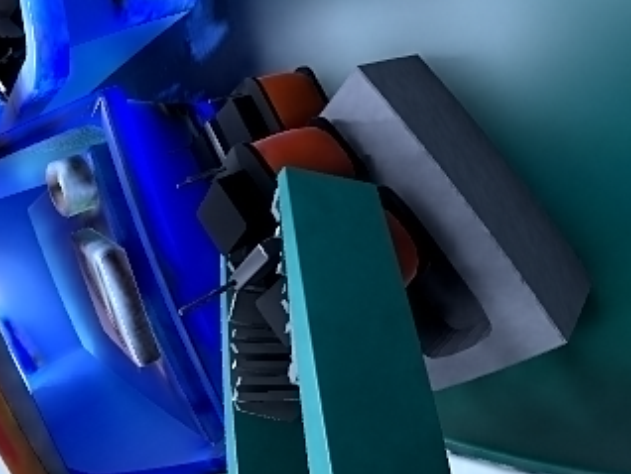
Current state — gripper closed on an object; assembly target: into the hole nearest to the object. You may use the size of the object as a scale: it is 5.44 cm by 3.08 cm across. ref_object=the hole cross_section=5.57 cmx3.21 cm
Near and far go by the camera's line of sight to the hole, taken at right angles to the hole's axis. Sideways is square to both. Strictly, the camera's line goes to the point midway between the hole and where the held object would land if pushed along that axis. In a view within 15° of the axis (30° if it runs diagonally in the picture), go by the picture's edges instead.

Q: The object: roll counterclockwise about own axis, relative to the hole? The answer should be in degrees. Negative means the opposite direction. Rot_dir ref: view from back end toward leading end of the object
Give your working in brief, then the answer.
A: Across its leading end, its midline runs from (297, 140) to (405, 282)
Matched to the hole, that would run from (297, 140) to (405, 282)
So it's rolled about 0°
Answer: 0

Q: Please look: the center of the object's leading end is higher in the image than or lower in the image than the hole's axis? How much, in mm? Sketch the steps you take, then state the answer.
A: Leading end at (350, 209), hole at (409, 278)
Gap along the axis ≈ 4.9 mm
Pushed straight in, it lands at (360, 203)
Its miss has a component of 89.0 px up in the image
Scale that way ≈ 3.36 px/mm
Offset = 89.0 / 3.36 = 26.5 mm
Answer: 26.5 mm higher
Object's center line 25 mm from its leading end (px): (289, 245)
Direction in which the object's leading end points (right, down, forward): [0.69, -0.28, 0.67]
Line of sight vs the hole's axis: 44°
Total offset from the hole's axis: 26.5 mm
